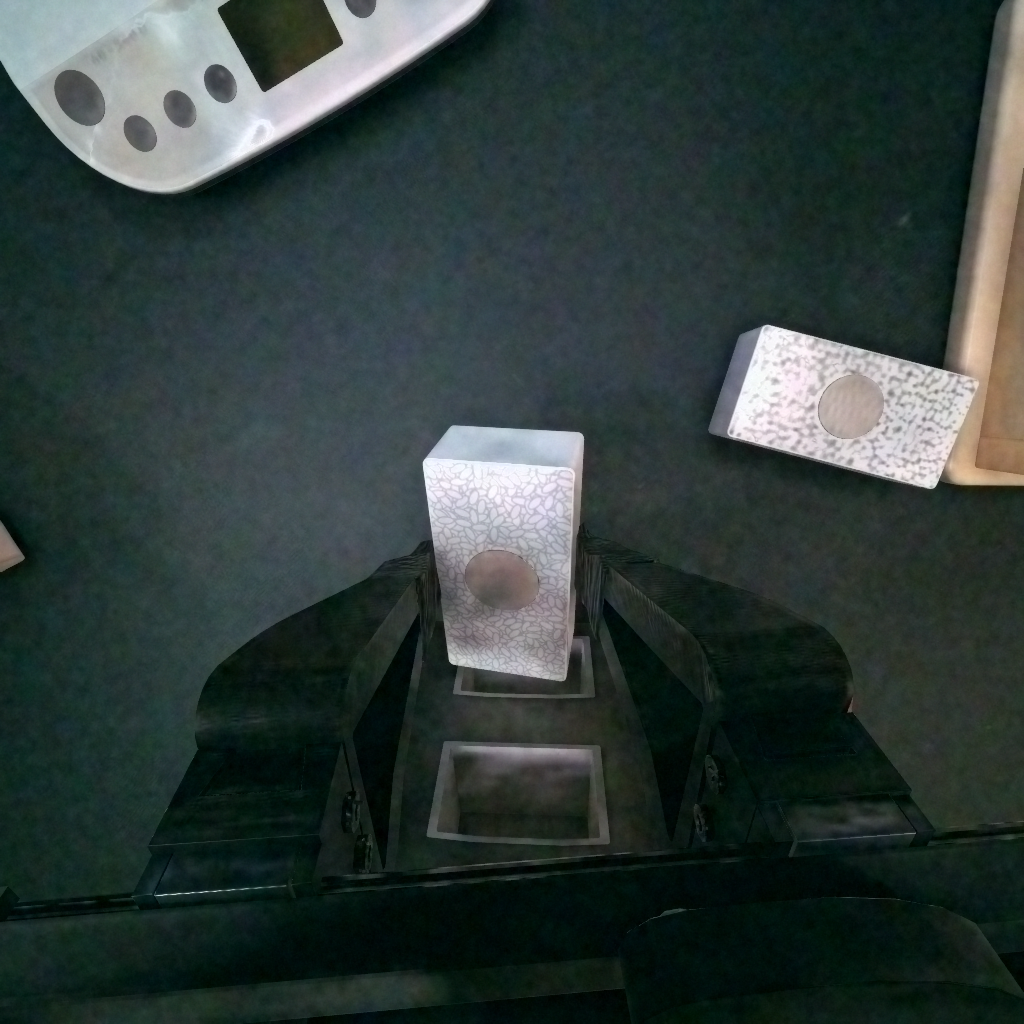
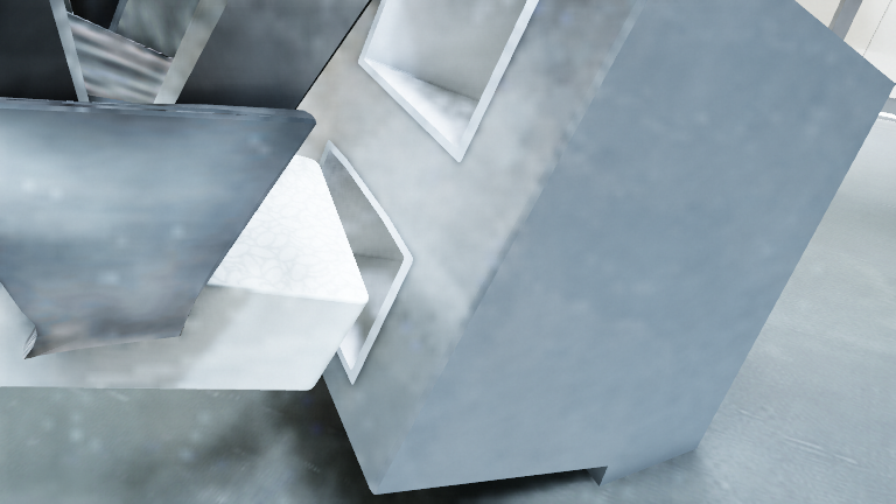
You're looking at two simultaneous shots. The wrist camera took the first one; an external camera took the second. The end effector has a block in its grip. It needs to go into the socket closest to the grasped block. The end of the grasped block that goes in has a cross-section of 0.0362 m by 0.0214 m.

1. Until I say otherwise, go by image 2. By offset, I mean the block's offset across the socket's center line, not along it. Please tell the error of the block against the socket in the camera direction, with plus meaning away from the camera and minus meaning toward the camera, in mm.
-1.8 mm

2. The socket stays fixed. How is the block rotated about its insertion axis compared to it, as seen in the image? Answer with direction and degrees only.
clockwise 9 degrees

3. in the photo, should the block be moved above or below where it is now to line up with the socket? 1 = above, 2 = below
1
